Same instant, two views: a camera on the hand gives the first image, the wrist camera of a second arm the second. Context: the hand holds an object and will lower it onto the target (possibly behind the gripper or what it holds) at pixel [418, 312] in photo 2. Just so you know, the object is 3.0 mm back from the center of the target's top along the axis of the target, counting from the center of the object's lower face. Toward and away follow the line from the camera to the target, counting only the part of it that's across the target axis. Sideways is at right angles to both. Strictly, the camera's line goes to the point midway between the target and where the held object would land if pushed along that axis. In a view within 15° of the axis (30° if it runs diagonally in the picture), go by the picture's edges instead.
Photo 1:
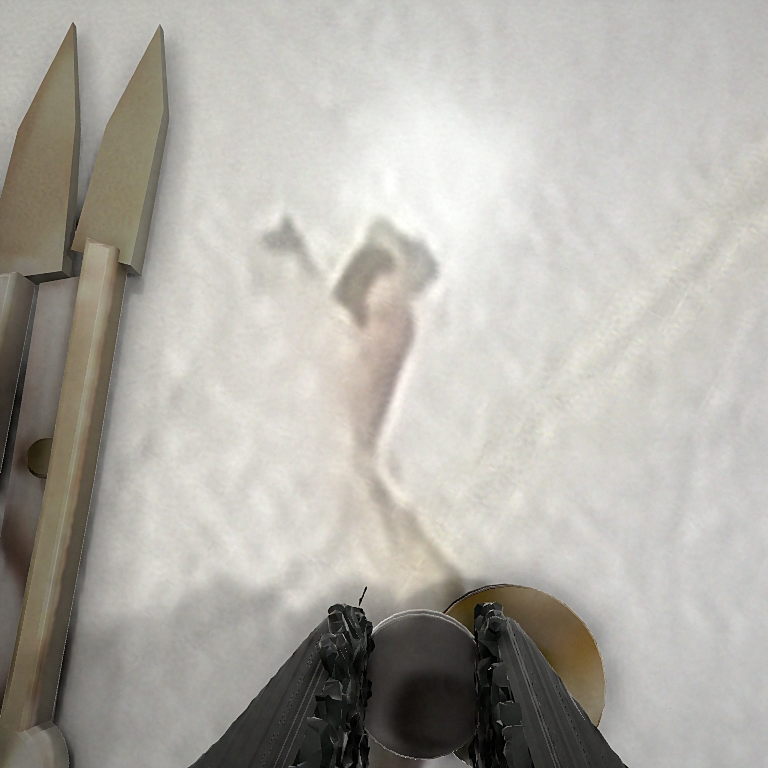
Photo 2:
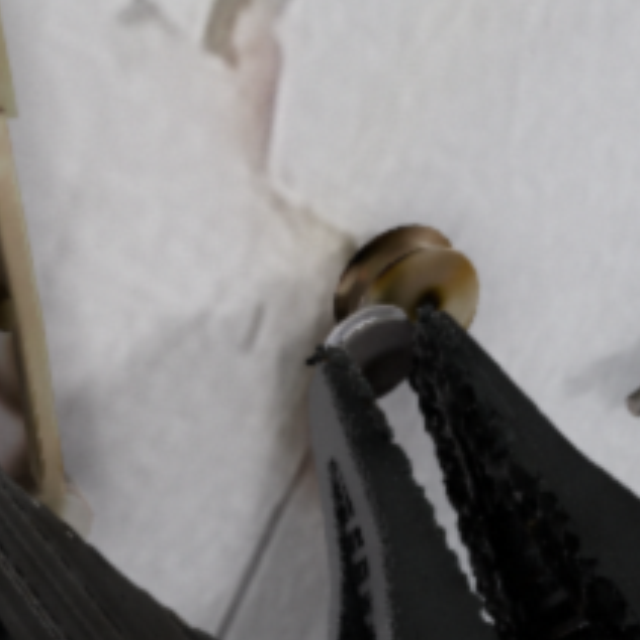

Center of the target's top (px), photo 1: [512, 680]
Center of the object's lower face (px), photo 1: [420, 677]
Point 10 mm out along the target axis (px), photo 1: [521, 691]
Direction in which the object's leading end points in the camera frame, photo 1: [0.06, 0.11, 0.99]
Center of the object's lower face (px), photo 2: [363, 347]
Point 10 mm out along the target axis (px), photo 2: [447, 344]
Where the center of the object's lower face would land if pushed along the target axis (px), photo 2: [355, 338]
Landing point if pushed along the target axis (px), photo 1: [421, 674]

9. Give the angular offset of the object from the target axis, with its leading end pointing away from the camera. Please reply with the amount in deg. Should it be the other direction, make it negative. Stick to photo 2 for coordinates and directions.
-6

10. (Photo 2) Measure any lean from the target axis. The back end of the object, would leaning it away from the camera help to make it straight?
No

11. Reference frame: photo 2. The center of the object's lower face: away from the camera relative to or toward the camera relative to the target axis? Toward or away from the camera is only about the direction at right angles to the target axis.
Toward

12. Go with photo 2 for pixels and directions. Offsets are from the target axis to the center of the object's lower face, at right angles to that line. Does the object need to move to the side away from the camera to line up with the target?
Yes

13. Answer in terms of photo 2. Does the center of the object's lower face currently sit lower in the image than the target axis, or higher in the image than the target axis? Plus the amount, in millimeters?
Lower, 10.3 mm

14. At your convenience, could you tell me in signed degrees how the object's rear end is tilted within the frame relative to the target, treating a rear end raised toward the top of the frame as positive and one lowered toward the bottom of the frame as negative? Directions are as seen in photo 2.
-3°

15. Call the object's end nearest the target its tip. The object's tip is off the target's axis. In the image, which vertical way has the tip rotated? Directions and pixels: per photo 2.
Up
